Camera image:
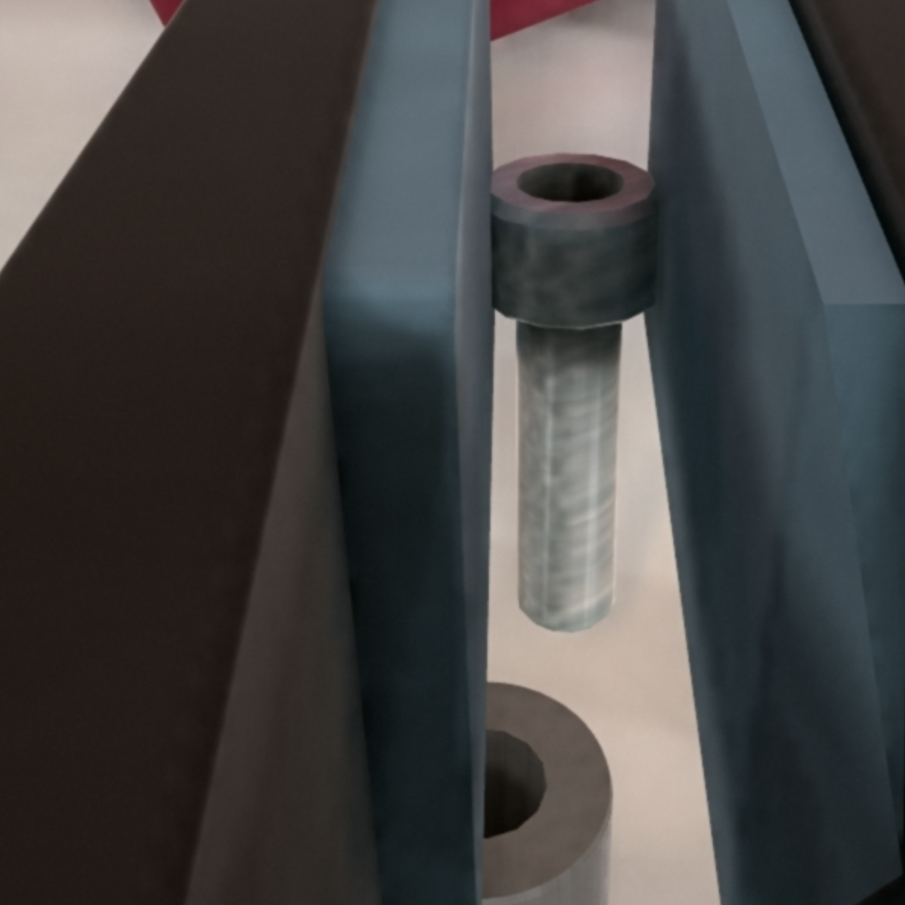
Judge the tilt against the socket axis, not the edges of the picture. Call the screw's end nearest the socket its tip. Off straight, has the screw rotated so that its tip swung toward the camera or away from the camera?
Toward the camera

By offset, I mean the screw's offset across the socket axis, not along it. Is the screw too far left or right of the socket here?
right

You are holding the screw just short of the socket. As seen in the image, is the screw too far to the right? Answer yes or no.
Yes

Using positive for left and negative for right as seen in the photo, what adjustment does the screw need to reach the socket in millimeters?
+5 mm
